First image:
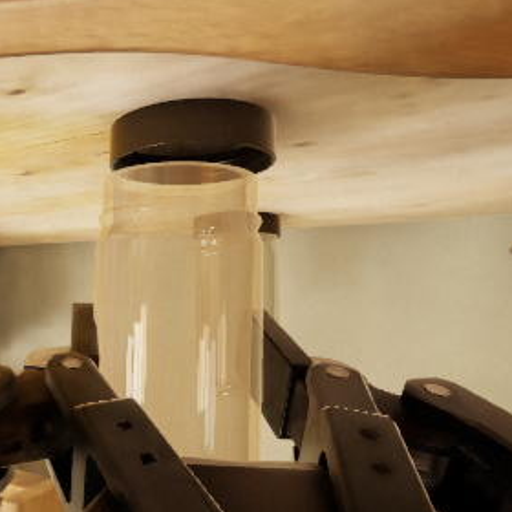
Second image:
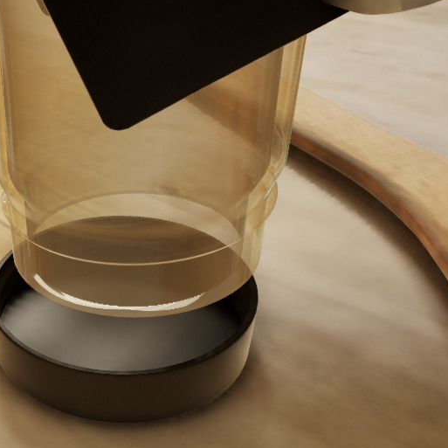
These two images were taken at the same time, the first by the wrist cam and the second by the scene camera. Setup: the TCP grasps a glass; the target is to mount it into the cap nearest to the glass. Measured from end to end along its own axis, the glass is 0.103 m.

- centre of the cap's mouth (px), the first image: (189, 166)
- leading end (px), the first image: (178, 182)
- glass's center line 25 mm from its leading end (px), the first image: (176, 264)
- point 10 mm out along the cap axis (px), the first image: (189, 198)
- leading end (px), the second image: (130, 243)
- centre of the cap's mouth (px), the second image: (115, 284)
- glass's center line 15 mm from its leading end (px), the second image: (132, 173)
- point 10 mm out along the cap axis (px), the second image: (116, 241)
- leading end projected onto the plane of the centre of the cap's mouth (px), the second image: (130, 268)
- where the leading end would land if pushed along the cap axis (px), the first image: (178, 163)

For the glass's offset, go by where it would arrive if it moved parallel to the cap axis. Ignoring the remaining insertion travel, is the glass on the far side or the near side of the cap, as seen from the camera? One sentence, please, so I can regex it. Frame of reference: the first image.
It is on the near side.

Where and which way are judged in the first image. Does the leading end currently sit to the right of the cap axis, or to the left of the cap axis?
left

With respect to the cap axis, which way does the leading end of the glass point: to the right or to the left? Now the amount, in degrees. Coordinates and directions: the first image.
right, 1°
